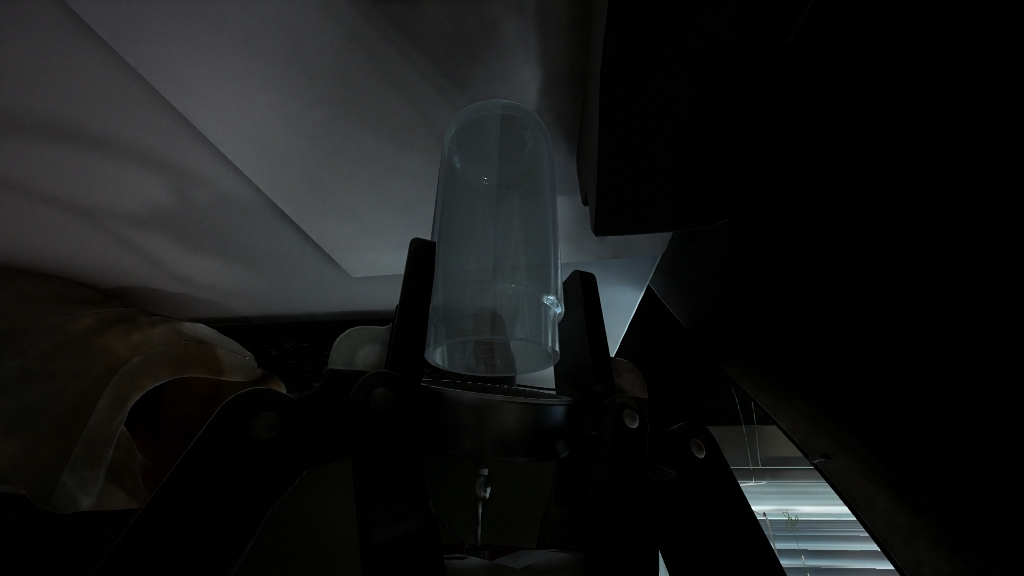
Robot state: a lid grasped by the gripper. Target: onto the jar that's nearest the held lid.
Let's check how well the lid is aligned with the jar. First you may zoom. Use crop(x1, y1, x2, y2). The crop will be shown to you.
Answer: crop(410, 260, 630, 480)
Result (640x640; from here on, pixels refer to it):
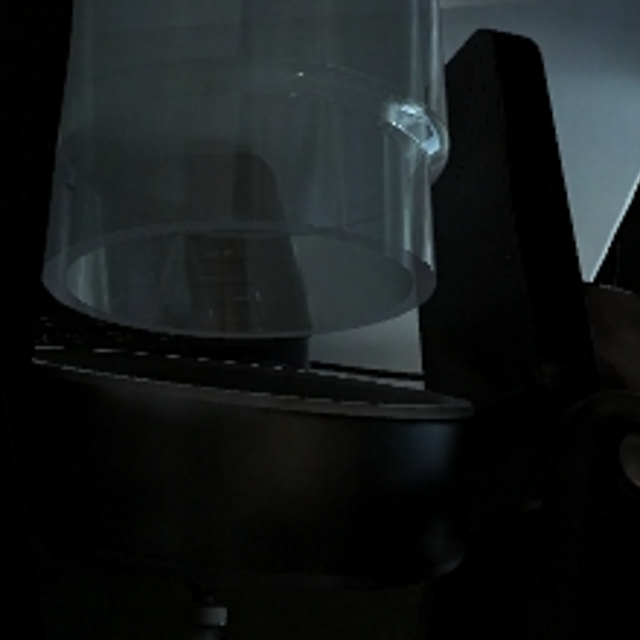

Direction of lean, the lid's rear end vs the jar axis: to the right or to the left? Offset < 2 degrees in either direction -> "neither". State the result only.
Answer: Left

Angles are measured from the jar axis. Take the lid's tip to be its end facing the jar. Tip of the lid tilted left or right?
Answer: Right

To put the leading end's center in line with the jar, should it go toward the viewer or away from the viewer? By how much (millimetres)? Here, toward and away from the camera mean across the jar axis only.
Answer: Away, 0.7 mm

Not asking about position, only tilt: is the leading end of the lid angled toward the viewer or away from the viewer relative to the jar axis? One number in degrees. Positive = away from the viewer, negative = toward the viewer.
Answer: -16.4

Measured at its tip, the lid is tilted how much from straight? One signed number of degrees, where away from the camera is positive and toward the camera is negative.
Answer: -16.4°
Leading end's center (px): [237, 374]
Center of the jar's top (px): [240, 289]
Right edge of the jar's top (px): [435, 292]
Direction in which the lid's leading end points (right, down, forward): [0.11, -0.97, 0.21]
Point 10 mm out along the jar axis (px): [238, 393]
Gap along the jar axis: 8.4 mm
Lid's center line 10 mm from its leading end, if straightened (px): [235, 486]
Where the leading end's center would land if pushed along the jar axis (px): [239, 287]
